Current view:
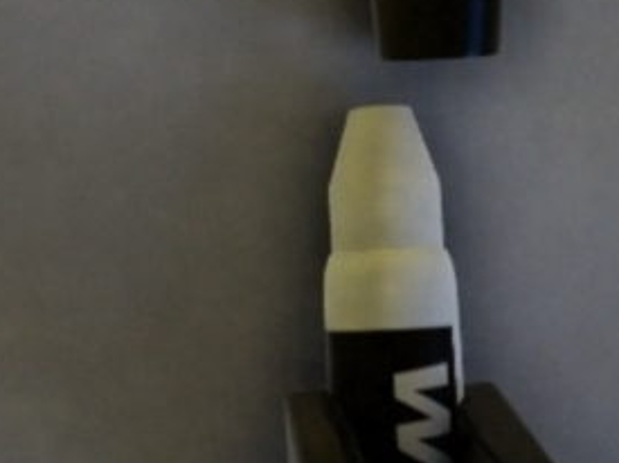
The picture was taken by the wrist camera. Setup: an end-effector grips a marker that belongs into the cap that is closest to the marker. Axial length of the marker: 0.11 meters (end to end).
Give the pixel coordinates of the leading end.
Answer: [379, 109]

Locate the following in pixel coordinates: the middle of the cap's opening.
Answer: [439, 54]

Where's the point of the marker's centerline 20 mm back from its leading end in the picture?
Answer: [387, 261]

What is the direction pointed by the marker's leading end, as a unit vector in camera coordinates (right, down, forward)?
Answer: [-0.05, -1.00, 0.05]

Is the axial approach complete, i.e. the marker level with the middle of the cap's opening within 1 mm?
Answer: no

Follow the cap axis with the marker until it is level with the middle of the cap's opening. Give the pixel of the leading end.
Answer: [377, 57]

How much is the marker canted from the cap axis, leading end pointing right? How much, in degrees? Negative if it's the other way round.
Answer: -1

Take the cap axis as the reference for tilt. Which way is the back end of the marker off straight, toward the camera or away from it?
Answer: Toward the camera, by 12°.

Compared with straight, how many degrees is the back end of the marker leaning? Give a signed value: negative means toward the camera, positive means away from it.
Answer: -12°

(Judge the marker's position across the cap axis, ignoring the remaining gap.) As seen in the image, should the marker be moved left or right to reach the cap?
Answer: Right

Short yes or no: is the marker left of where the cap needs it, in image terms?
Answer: Yes

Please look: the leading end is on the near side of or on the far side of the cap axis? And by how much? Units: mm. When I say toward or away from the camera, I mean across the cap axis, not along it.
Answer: Unclear from this view: somewhere between 7.0 mm to the near side and 24.0 mm to the far side. A closer look or another angle would help.
